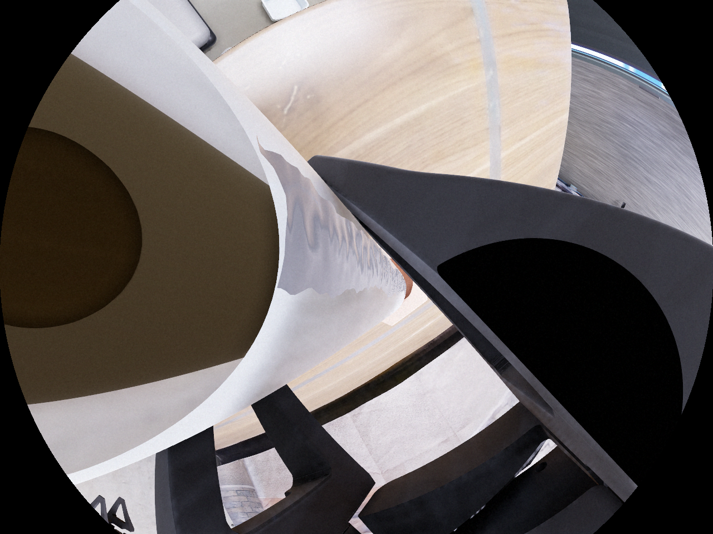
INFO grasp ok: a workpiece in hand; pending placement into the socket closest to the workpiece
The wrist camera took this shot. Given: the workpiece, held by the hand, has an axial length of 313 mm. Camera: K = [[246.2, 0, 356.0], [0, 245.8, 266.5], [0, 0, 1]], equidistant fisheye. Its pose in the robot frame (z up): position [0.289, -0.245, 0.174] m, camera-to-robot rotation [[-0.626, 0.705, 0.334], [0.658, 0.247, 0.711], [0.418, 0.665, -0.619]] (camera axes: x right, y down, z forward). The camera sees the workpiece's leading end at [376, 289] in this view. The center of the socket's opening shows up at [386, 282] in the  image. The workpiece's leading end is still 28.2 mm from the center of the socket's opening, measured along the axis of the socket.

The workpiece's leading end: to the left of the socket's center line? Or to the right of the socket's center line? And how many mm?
Left, 2.8 mm

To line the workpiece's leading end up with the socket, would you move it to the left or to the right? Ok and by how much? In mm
Right, 2.8 mm

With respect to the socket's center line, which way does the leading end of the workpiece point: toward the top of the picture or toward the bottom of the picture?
Down

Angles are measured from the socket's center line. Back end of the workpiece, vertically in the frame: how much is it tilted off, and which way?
6.1°, up

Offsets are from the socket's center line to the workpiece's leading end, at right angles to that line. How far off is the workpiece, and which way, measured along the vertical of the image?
3.5 mm toward the bottom

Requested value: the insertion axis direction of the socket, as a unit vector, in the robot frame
[0.15, 0.87, -0.47]

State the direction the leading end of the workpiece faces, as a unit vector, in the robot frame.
[0.25, 0.87, -0.42]

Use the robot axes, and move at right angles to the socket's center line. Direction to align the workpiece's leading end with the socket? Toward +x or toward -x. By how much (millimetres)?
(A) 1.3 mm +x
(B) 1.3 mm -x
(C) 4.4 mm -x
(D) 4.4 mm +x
C

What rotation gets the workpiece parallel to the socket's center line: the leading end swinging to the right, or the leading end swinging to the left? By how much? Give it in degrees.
Right, 1.8°

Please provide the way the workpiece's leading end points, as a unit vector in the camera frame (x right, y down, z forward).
[0.25, 0.11, 0.96]

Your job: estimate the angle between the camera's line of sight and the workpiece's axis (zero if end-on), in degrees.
9.7°

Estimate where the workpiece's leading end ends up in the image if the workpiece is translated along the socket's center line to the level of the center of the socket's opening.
[383, 286]

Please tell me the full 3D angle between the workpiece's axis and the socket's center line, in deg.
6.4°
